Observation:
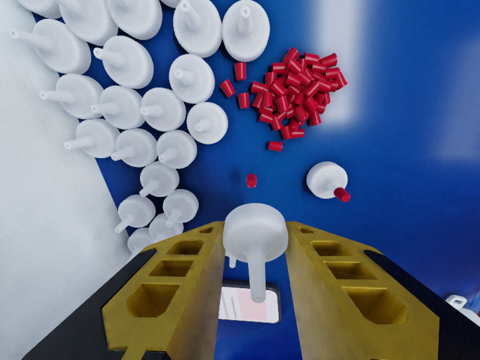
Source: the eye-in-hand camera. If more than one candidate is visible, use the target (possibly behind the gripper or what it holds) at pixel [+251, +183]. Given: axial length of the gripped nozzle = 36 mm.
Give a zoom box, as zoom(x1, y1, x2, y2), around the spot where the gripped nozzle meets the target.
zoom(180, 160, 340, 320)
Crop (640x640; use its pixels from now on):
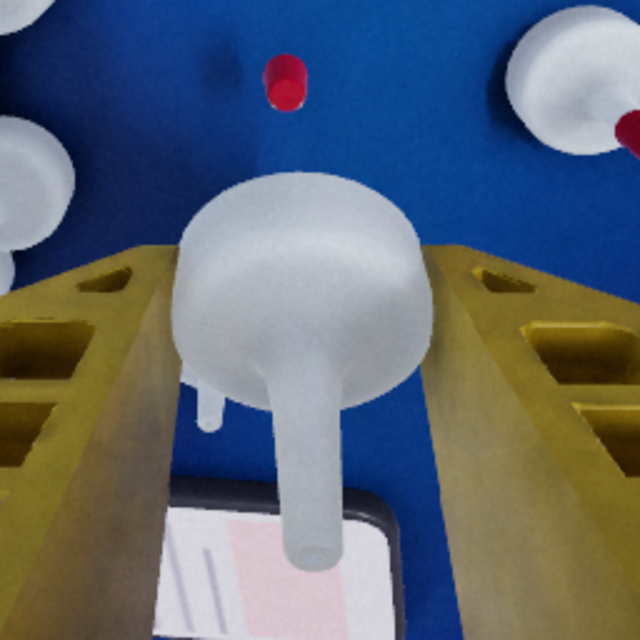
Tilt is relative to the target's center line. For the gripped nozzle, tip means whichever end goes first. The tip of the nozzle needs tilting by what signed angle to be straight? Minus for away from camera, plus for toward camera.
-9°
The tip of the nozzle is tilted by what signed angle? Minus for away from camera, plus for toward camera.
+9°
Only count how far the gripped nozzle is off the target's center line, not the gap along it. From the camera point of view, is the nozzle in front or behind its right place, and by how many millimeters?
Behind, 8.0 mm
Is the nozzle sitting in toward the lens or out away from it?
out
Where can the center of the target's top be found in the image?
[286, 95]
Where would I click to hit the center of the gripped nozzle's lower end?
[298, 267]
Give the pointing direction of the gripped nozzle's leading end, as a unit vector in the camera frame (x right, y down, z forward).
[0.03, -0.51, 0.86]
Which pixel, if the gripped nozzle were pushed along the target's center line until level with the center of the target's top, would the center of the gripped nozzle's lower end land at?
[289, 136]
